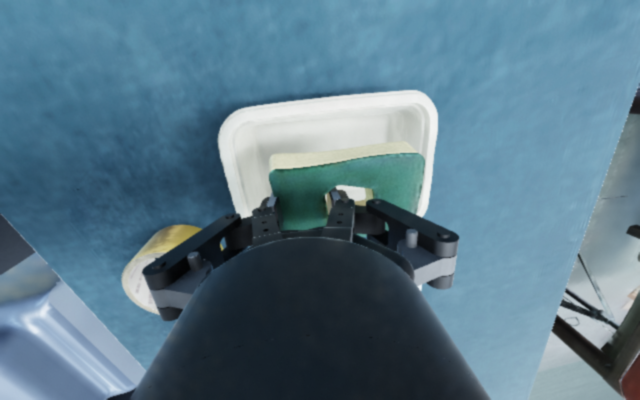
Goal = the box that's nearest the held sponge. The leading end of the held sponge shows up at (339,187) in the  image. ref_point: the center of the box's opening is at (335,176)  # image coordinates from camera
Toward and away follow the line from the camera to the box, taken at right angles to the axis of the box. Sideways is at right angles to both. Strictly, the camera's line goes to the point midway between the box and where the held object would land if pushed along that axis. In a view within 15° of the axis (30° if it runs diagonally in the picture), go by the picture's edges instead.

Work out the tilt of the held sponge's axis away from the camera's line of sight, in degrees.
31.5
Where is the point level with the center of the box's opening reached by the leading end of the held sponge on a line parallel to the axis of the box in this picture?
(337,182)
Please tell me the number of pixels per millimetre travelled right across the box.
1.1
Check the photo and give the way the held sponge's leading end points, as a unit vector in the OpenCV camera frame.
[-0.08, -0.54, 0.84]
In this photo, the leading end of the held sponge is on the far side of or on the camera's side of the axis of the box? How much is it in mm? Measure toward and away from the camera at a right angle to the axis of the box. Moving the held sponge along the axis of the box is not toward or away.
6.2 mm to the far side
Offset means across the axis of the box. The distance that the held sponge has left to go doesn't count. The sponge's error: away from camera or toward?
Away from the camera.
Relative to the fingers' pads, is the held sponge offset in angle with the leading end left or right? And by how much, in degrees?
Unclear from this view: somewhere between 31.0° left and 44.0° right. I'd look again from closer, or from another side.
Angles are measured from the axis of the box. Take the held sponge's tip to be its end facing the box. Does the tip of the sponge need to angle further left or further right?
Further left
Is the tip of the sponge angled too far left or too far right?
Too far right
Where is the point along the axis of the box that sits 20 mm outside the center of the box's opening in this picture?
(339,184)
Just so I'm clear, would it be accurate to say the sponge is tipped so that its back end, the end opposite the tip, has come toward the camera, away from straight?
No
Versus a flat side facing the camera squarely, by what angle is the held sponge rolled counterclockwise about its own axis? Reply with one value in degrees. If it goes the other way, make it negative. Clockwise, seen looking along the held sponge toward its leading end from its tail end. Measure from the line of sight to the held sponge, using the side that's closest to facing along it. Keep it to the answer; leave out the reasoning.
-12.8
